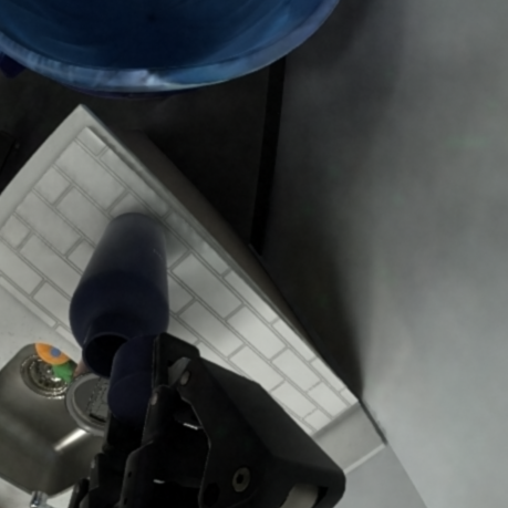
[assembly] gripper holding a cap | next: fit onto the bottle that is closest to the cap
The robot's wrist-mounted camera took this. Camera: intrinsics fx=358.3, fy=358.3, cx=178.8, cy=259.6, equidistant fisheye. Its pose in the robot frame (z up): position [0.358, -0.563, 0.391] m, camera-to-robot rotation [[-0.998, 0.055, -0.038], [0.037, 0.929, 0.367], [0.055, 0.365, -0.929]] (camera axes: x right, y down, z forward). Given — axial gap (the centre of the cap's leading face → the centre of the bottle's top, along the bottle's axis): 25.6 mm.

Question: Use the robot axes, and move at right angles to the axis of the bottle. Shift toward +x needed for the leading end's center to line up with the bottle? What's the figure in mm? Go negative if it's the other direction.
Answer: 27
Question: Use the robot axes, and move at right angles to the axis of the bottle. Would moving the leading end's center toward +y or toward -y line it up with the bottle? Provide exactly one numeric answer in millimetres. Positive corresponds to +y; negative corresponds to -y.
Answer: 12
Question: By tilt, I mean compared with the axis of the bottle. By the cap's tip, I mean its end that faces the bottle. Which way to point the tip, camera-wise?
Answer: Away from the camera.
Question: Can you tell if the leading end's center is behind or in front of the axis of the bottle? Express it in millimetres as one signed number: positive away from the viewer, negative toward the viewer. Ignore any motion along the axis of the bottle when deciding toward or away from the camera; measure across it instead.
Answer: -17
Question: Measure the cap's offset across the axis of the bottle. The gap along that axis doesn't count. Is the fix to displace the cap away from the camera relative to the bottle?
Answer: Yes
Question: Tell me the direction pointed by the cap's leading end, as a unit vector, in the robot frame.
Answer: [-0.03, -0.05, -1.00]
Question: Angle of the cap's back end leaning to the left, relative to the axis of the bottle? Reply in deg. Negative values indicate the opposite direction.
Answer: 1
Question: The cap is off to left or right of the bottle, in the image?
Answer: Right
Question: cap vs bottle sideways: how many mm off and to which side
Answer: 24 mm, right
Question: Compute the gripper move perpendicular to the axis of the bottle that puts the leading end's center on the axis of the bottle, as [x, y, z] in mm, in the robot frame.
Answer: [26.5, 12.1, 0.0]
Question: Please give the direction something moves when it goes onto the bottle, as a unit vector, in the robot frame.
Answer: [0.00, 0.00, -1.00]
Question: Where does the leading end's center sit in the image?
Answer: (154, 366)
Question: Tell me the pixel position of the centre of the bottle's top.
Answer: (111, 357)
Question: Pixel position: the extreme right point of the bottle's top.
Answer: (142, 360)
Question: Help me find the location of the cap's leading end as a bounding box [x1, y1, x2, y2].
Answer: [113, 333, 195, 394]
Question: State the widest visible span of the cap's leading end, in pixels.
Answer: 82
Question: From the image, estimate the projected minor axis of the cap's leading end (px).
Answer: 61
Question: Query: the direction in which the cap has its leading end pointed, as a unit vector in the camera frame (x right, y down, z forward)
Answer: [-0.03, -0.42, 0.91]
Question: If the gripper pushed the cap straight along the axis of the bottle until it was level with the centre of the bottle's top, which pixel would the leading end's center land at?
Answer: (154, 338)
